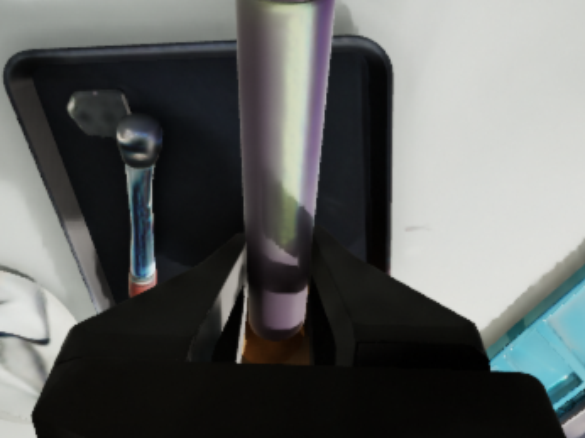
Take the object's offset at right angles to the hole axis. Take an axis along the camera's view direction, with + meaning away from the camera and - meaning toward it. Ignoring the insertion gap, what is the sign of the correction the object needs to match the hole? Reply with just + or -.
-

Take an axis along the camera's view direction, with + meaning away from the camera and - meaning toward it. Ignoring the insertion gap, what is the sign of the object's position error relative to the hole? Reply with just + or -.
+

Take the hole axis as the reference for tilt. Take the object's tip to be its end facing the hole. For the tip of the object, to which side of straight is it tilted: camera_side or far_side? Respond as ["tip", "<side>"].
["tip", "camera_side"]

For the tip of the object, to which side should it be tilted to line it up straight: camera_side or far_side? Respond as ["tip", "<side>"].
["tip", "far_side"]

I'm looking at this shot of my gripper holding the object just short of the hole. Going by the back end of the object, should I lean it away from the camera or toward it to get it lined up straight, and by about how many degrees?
Toward the camera, 1.7°

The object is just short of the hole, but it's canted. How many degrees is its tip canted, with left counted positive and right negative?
+7.4°

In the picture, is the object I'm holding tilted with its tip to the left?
Yes

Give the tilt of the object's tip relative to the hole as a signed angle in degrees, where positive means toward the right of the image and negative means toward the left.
-7.4°

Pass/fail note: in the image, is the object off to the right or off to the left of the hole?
Off to the right

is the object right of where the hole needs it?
yes

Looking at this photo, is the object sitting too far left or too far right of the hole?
It's sitting too far right.
